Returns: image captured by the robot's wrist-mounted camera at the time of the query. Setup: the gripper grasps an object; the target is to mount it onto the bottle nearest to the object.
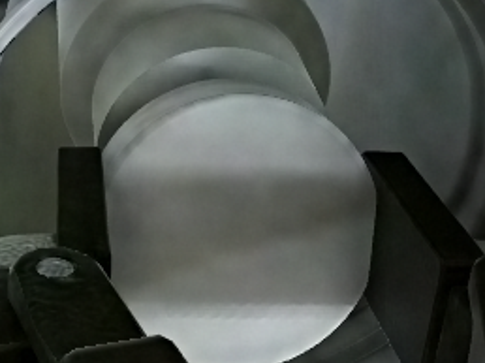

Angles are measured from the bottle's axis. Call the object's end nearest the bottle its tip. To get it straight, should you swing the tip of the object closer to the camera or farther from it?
closer
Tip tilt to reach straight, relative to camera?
16° toward the camera.
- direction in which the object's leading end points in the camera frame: [-0.05, -0.21, 0.98]
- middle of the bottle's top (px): [213, 153]
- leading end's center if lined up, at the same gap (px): [219, 175]
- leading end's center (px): [222, 213]
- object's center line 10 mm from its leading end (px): [234, 232]
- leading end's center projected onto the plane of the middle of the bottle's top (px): [216, 190]
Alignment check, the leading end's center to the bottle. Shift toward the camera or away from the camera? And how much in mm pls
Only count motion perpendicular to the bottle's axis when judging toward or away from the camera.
toward, 7.6 mm
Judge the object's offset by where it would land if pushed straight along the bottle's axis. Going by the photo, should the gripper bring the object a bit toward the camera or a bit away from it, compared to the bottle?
A bit toward the camera, 7.6 mm.
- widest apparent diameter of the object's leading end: 277 px
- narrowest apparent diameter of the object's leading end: 258 px
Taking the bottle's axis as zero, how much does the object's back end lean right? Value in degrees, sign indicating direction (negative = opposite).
6
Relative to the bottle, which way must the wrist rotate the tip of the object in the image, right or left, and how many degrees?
Right, 6 degrees
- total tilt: 17°
